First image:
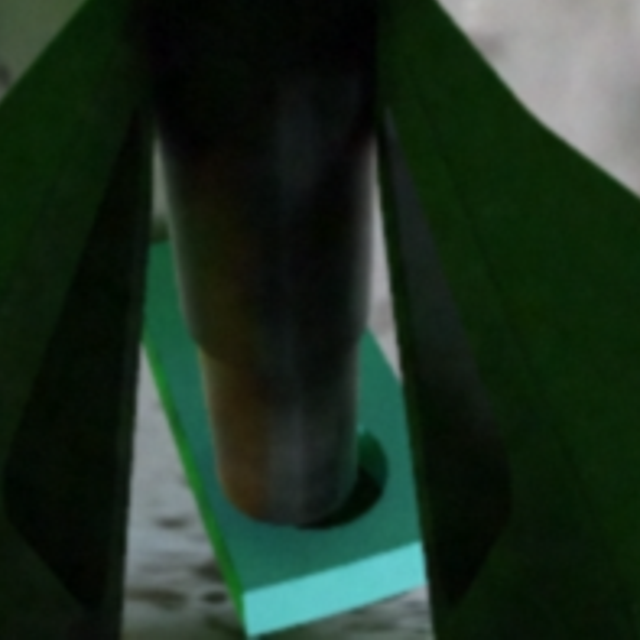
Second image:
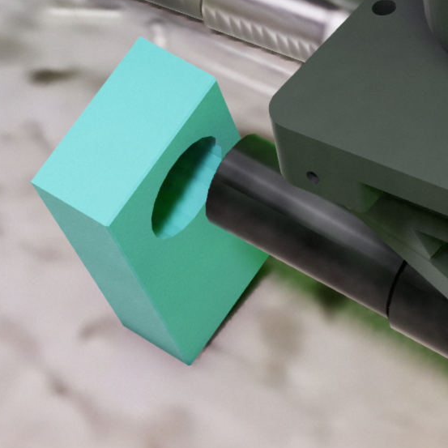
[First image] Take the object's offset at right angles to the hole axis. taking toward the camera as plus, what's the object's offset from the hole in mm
+5.8 mm
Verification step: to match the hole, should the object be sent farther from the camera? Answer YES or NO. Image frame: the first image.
YES
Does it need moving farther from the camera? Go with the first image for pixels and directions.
Yes.
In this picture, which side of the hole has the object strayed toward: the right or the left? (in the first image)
It has strayed toward the left.
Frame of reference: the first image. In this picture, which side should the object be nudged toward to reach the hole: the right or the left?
It should be nudged toward the right.
